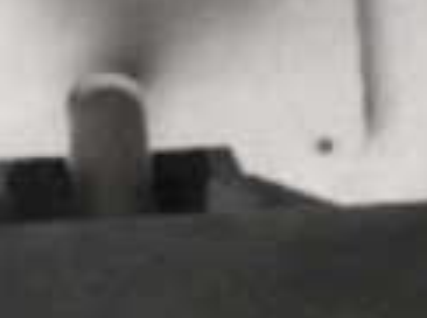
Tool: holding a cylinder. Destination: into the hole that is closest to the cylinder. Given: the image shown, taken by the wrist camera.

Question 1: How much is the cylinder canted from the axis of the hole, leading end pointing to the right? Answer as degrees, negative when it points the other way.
+1
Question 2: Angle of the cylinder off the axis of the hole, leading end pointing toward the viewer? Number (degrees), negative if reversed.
+2
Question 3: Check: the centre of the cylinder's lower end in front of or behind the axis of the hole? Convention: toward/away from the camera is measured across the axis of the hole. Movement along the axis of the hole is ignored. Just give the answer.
In front
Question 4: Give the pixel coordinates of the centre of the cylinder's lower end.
x=107, y=118
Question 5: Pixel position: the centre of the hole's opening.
x=106, y=108
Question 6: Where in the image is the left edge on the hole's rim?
x=66, y=111
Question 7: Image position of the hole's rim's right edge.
x=146, y=105
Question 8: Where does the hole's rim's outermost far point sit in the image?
x=109, y=141
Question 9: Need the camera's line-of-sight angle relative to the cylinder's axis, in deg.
34
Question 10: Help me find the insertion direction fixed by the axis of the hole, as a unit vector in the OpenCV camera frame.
[-0.07, -0.57, 0.82]
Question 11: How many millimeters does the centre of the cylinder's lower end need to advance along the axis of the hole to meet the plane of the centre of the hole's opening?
6.7 mm
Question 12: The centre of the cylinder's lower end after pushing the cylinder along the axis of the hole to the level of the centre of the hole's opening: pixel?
x=106, y=102
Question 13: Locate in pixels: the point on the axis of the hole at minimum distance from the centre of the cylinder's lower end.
x=107, y=124
